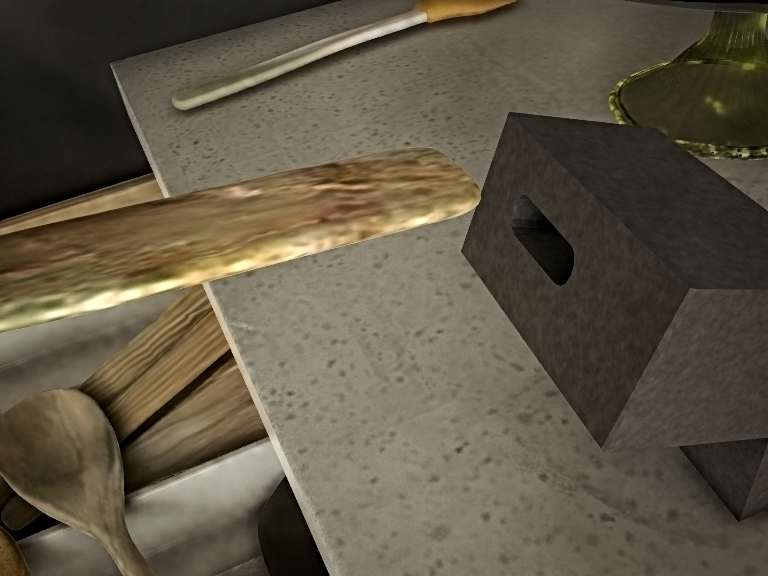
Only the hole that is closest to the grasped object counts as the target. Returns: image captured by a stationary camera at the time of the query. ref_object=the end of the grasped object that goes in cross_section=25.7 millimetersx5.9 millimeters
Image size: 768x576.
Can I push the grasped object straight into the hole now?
Not yet. Tilt the grasped object's tail end 15° toward the top of the picture and 4° further from the camera, pivoting on its leading end. Shift the grasped object 14.7 mm toward the bottom of the picture and 12.4 mm further from the camera. Then push it straight in.
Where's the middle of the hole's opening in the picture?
(540, 239)
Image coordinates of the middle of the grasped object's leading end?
(461, 173)
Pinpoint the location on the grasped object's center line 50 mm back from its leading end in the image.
(251, 225)
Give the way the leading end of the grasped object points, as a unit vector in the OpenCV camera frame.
[0.87, -0.27, 0.42]
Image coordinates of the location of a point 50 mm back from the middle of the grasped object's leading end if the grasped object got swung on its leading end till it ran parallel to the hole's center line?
(240, 157)
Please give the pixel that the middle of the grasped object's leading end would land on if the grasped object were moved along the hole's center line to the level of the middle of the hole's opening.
(575, 181)
